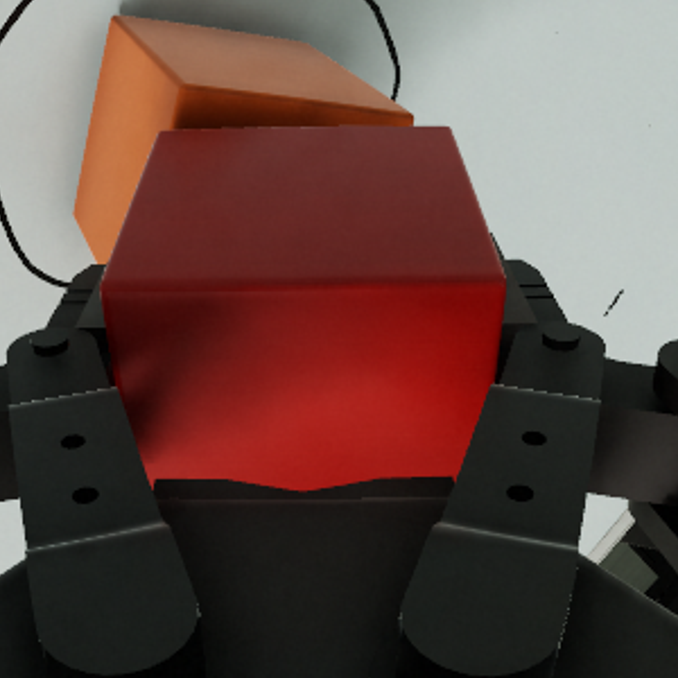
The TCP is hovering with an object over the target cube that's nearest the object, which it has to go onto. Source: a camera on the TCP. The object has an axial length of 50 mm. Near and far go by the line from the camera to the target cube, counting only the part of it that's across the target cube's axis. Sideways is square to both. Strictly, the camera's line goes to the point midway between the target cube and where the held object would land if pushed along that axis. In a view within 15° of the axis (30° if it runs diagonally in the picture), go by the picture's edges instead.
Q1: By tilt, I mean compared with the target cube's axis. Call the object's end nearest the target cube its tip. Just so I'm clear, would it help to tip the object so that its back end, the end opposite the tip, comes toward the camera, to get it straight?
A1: No
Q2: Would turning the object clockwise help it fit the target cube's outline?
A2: Yes.
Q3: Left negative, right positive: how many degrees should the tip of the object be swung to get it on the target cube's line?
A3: -20°
